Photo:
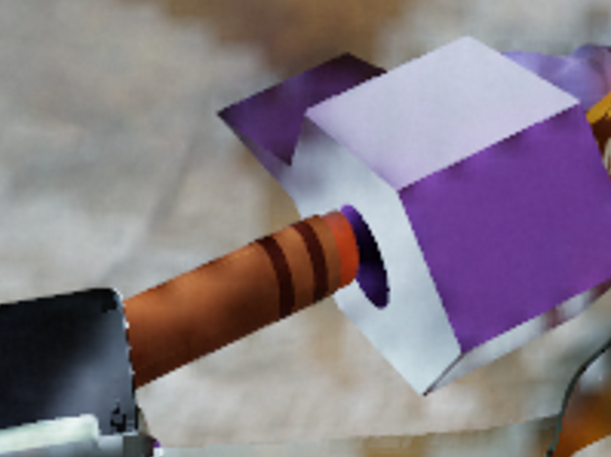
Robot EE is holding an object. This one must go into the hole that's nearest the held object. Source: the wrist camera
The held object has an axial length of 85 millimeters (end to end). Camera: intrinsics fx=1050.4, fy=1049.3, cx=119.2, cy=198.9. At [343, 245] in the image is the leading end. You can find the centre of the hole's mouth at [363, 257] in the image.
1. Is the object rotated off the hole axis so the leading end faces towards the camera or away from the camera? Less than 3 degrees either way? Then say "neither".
Away
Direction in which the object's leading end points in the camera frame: [0.89, -0.37, 0.28]
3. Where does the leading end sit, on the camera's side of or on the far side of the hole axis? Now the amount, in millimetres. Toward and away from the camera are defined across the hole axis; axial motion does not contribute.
Camera's side, 11.9 mm
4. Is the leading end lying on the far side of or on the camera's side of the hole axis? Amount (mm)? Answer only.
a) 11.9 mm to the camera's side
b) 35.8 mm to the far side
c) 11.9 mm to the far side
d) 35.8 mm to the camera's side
a
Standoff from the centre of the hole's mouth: 5.8 mm
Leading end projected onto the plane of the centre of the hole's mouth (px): [383, 226]
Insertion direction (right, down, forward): [0.90, -0.41, 0.16]
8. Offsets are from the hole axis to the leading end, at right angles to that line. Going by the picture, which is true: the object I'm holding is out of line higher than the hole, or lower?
higher
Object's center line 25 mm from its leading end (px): [172, 325]
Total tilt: 7 degrees
